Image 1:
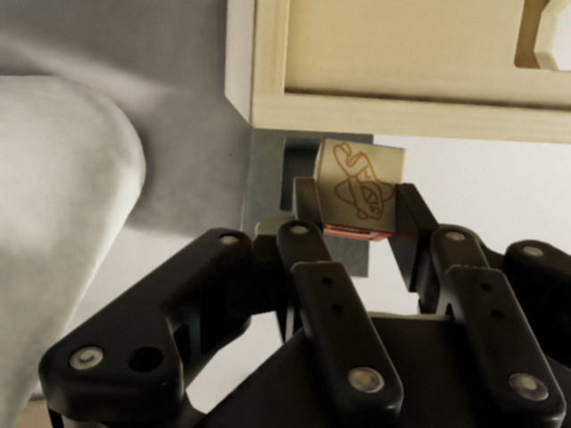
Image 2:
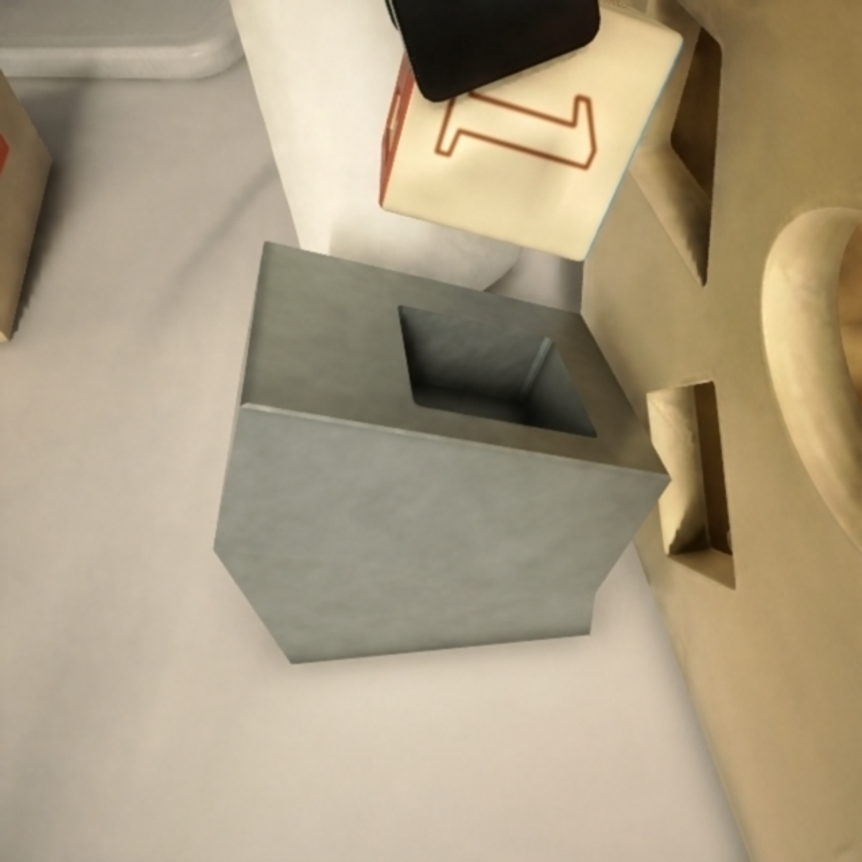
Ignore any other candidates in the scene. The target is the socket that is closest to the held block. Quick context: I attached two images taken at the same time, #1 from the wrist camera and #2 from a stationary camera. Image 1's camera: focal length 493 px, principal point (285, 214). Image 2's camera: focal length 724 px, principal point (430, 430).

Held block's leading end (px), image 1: (347, 199)
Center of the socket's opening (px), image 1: (318, 175)
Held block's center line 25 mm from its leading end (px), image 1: (356, 188)
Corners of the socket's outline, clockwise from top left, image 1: (284, 136), (357, 141), (354, 215), (279, 210)
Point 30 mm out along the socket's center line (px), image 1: (324, 158)
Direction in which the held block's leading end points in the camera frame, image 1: [-0.01, 0.13, 0.99]
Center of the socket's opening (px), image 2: (492, 367)
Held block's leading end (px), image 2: (474, 200)
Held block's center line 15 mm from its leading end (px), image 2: (507, 100)
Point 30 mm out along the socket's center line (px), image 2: (551, 227)
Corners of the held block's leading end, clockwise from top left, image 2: (380, 145), (550, 192), (585, 266), (376, 211)
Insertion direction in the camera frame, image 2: [-0.30, 0.76, 0.57]
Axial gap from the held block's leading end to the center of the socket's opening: 34 mm
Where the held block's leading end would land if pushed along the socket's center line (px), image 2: (412, 379)
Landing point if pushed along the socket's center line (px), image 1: (337, 213)
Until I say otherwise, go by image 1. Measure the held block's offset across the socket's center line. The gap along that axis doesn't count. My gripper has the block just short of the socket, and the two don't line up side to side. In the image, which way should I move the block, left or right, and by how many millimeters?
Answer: Left, 9 mm
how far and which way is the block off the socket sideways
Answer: 9 mm right
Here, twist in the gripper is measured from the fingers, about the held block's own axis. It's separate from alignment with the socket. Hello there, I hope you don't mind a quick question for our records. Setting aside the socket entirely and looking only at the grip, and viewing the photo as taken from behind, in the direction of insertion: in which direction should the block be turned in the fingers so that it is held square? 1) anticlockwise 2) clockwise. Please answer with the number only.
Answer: 1
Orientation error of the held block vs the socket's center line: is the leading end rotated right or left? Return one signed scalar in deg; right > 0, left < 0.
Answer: 0
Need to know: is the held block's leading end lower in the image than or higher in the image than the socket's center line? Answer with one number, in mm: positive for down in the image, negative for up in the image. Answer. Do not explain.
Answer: 18
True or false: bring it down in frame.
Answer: False
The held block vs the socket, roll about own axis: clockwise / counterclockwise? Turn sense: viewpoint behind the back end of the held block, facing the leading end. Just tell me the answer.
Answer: Clockwise
